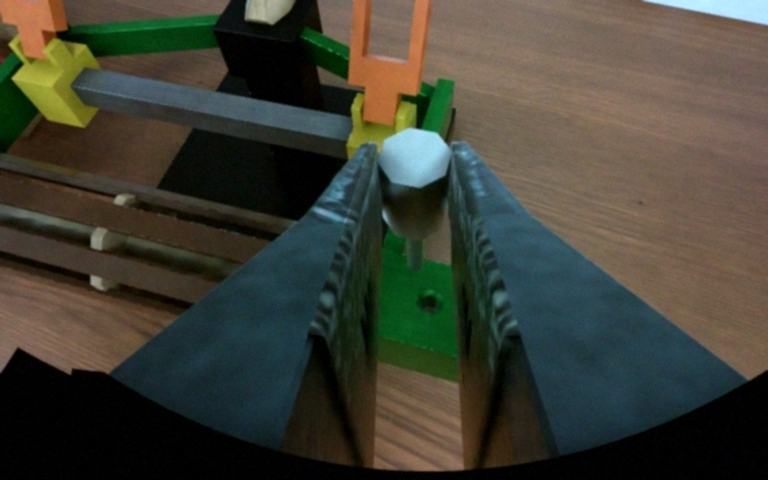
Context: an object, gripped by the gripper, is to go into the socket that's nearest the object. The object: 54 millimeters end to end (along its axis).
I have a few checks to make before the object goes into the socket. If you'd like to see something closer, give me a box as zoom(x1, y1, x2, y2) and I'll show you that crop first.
zoom(320, 180, 460, 320)
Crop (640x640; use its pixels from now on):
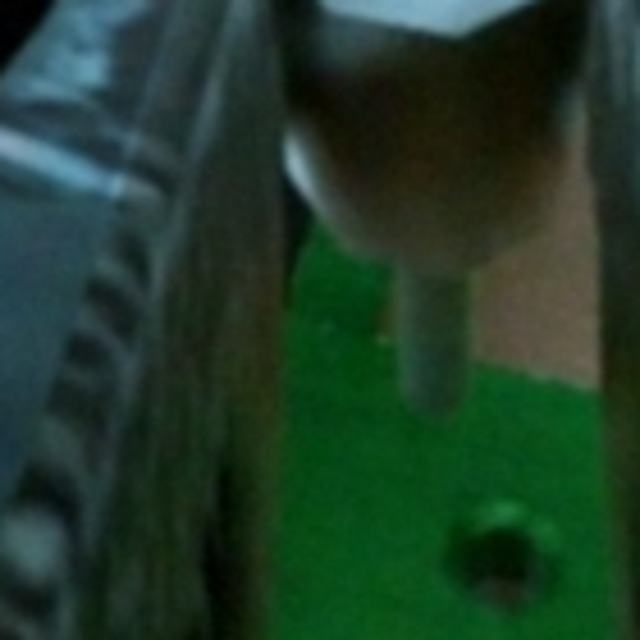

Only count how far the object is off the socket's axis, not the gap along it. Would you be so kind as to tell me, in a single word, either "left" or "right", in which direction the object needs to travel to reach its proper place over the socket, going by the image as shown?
right

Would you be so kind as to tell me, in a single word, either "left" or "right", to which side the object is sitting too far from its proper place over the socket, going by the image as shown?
left

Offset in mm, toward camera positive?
-6.2 mm

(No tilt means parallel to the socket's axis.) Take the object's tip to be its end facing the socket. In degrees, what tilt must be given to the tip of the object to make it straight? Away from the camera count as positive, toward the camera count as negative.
-2°
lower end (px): [436, 411]
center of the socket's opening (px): [503, 560]
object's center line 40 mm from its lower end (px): [433, 68]
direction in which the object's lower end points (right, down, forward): [0.06, 0.47, 0.88]
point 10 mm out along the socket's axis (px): [509, 498]
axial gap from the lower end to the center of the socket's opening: 8.9 mm
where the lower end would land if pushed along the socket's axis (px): [435, 469]
